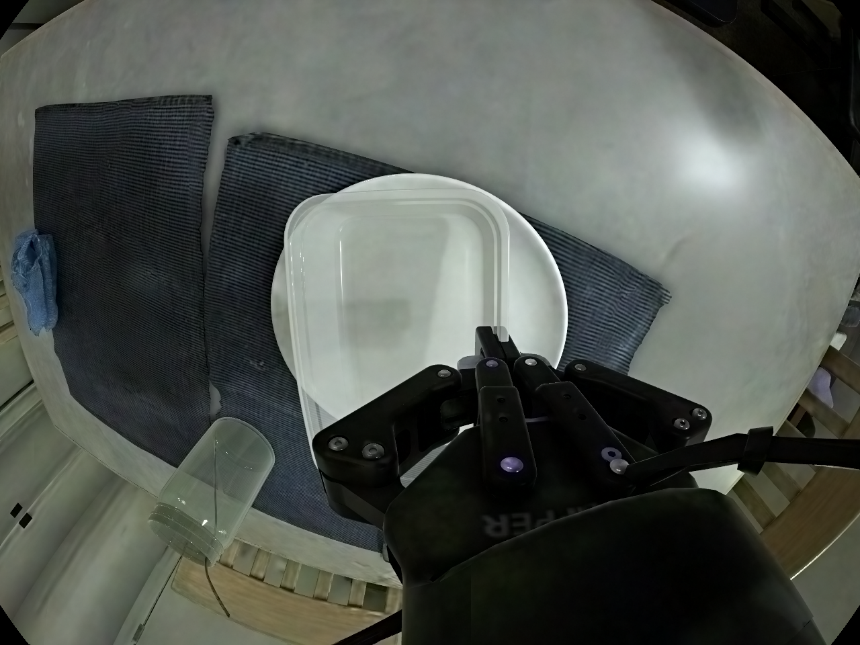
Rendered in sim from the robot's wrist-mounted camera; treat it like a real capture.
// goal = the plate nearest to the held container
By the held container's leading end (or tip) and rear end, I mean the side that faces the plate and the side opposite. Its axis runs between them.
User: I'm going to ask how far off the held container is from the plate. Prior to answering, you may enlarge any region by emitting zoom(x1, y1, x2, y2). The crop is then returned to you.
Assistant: zoom(170, 90, 650, 570)
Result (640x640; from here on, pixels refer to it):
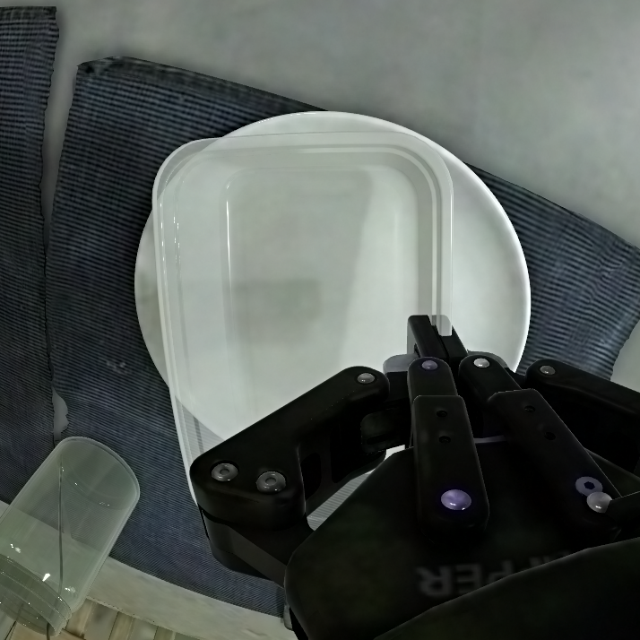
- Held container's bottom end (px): (322, 328)
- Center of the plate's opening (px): (323, 328)
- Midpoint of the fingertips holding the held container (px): (426, 337)
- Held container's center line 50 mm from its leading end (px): (303, 369)
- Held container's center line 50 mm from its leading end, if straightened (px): (302, 395)
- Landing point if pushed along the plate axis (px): (326, 313)
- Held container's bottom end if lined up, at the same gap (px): (319, 344)

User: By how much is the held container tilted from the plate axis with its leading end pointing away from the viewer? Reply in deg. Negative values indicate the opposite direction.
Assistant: 11

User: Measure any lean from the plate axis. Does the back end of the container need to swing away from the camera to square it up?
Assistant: Yes

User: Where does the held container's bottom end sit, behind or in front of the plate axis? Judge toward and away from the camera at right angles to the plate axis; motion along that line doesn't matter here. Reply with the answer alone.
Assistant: In front

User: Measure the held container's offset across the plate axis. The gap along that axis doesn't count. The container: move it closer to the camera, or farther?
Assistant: Farther
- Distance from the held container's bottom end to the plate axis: 8.2 mm
